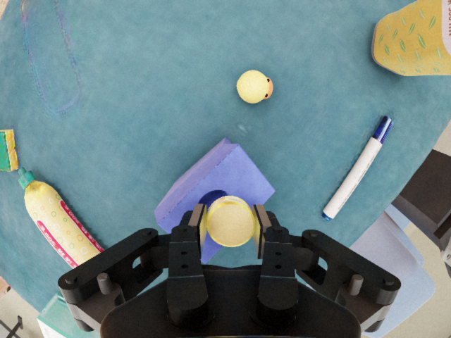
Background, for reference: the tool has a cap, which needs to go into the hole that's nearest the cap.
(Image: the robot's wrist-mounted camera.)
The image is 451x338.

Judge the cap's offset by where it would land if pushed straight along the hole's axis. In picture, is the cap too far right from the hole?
Yes

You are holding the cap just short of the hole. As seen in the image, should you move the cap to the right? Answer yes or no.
No

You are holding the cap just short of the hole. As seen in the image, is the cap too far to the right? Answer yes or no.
Yes

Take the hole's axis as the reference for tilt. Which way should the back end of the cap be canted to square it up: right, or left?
It should be canted right.

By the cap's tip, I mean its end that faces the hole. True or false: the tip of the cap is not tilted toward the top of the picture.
True

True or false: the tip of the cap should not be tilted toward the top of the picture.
False
